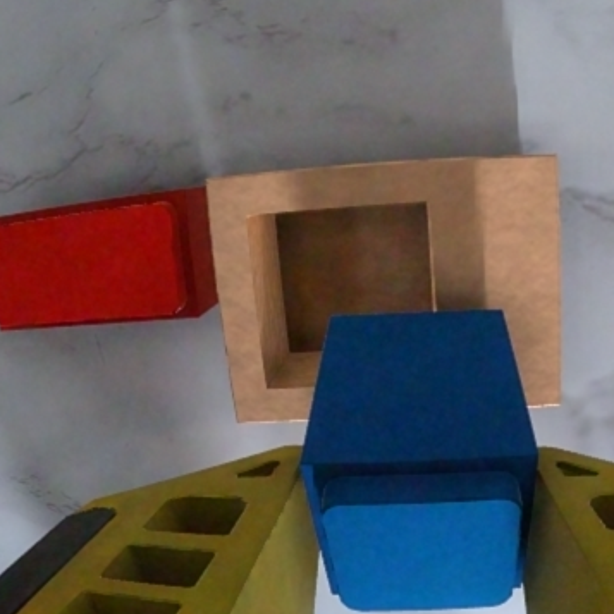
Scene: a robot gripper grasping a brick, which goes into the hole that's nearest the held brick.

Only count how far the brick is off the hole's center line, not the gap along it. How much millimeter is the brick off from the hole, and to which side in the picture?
17.5 mm to the right
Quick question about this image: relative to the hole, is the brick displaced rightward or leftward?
It's displaced rightward.
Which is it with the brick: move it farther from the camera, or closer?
Move it closer to the camera, 12.0 mm.
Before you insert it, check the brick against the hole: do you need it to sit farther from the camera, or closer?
Closer
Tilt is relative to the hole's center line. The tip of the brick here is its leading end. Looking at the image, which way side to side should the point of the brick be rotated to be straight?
Right
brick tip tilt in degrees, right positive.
-3
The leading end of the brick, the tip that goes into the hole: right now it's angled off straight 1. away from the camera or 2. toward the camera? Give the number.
2
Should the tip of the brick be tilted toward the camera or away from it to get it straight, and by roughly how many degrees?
Away from the camera, 16°
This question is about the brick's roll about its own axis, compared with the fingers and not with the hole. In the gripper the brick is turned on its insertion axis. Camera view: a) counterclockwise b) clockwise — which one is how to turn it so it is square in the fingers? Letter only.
b
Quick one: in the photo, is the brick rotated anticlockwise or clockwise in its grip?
It's rotated anticlockwise in its grip.
